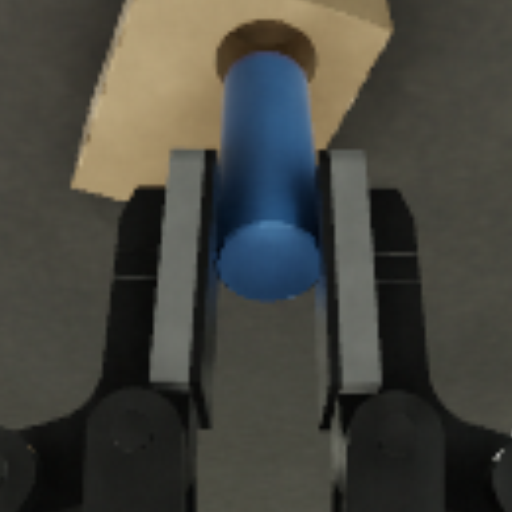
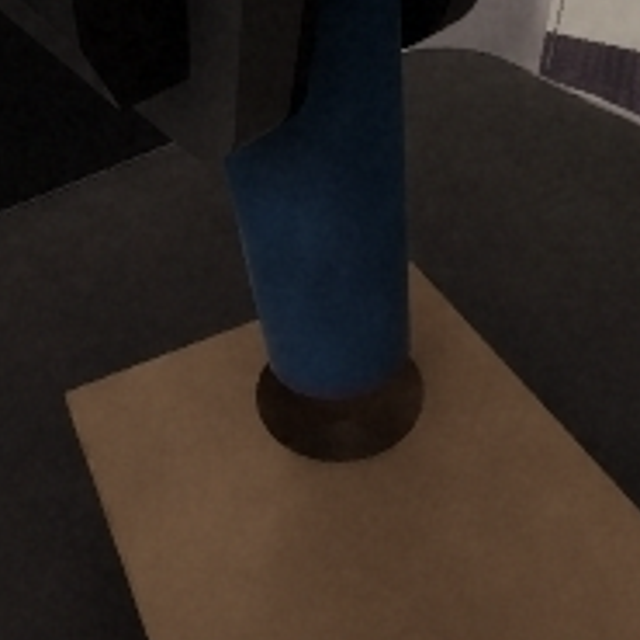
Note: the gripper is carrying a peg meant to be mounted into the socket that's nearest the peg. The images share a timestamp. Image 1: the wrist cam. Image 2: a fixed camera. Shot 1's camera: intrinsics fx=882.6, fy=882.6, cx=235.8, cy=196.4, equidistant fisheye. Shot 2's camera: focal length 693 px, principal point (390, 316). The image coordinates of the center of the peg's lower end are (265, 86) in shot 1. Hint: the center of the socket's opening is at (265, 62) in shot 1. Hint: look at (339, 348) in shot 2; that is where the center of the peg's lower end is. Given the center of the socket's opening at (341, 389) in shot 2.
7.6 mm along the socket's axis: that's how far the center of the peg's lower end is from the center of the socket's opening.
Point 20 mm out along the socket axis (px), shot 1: (266, 127)
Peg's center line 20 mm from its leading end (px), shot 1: (266, 146)
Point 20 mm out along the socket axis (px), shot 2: (337, 263)
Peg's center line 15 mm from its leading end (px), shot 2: (326, 237)
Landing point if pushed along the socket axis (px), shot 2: (340, 390)
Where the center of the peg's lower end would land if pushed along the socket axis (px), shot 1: (265, 62)

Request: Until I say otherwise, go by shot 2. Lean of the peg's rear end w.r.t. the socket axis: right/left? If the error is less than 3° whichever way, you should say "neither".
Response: Left

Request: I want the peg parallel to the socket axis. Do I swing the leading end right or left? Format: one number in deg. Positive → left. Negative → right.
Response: 4

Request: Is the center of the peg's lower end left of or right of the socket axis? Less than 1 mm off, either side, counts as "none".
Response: none

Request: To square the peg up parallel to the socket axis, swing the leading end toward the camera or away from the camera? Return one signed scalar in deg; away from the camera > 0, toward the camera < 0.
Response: 4

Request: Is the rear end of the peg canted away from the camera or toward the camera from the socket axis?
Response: Away
